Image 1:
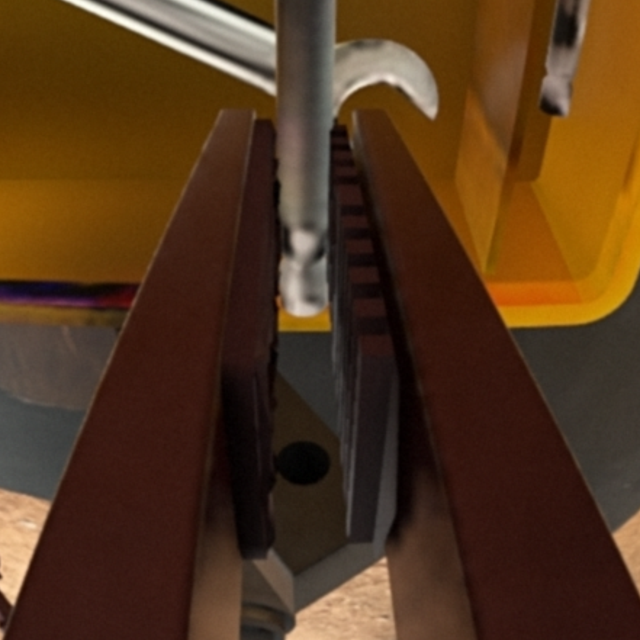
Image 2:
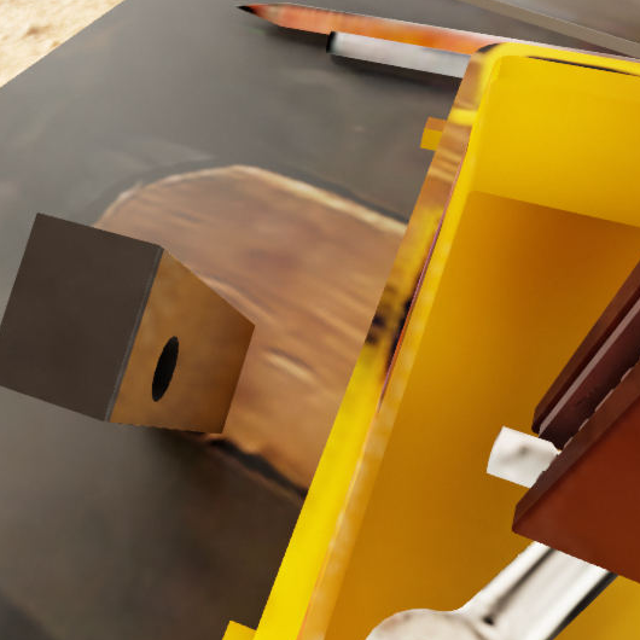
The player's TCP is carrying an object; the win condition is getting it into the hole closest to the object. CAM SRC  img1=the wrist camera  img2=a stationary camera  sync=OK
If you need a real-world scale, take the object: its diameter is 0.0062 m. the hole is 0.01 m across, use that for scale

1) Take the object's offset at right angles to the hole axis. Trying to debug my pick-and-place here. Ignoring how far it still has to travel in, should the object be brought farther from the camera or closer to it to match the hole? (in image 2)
Farther
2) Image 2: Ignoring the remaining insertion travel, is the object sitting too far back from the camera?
No.
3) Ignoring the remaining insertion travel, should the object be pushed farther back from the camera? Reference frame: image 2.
Yes.
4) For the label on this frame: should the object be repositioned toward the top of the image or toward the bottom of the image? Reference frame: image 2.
Bottom
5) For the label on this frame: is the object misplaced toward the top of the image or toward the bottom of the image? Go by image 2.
Top
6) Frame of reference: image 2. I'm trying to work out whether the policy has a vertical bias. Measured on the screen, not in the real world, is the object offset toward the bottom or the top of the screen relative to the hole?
Top
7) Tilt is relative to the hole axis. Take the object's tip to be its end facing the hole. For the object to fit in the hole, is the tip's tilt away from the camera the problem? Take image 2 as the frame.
No
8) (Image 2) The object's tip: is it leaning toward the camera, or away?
toward
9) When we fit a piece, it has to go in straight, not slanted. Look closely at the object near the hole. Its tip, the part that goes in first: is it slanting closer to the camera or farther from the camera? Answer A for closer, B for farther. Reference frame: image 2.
A
